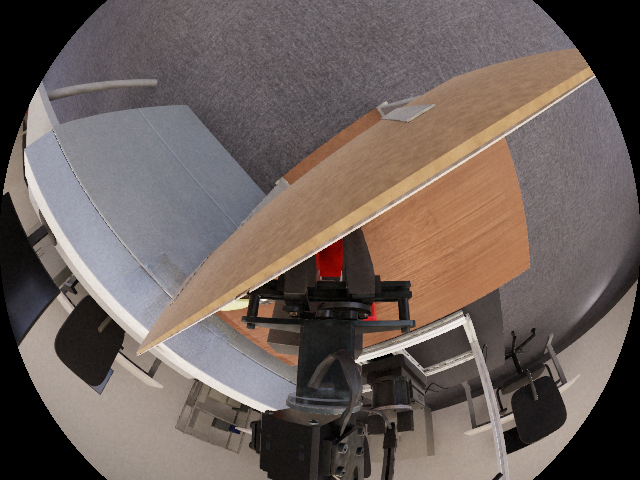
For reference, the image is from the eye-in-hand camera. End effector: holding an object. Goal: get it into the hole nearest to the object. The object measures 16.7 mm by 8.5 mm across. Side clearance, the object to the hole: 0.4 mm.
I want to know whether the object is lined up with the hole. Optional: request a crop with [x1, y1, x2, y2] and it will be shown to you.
[280, 220, 380, 320]
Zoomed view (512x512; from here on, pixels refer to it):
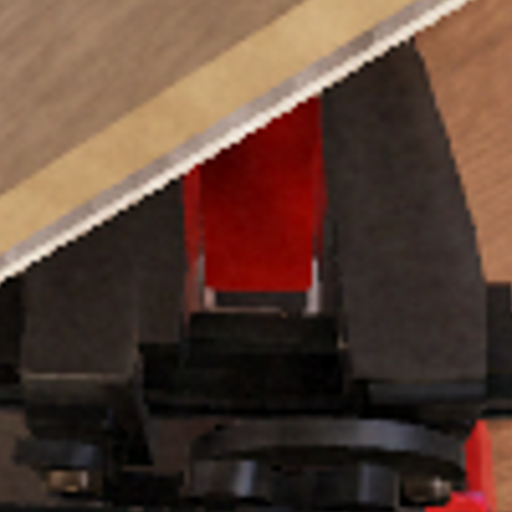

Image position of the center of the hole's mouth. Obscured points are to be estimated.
[258, 285]

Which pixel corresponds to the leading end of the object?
[258, 270]

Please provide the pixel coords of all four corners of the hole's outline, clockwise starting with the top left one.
[209, 259], [311, 264], [309, 311], [203, 305]

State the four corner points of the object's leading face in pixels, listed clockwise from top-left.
[207, 248], [311, 249], [311, 292], [204, 291]

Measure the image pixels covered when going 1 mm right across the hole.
5.9

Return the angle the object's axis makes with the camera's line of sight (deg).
36°

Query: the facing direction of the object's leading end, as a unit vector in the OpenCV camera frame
[0.05, 0.70, 0.71]

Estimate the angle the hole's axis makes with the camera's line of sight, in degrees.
32°

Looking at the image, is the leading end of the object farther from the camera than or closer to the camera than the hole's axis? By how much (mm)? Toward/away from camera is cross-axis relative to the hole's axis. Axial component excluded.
closer, 4.2 mm

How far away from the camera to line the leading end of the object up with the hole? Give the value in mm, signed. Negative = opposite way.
4.2

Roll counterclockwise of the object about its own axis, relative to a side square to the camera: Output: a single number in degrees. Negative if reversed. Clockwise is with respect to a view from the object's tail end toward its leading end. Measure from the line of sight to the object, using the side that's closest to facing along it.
-2

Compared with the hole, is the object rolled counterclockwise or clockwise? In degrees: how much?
counterclockwise, 3°

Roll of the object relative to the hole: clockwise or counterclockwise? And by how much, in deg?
counterclockwise, 3°

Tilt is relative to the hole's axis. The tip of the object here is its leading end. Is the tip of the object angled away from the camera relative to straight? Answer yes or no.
no
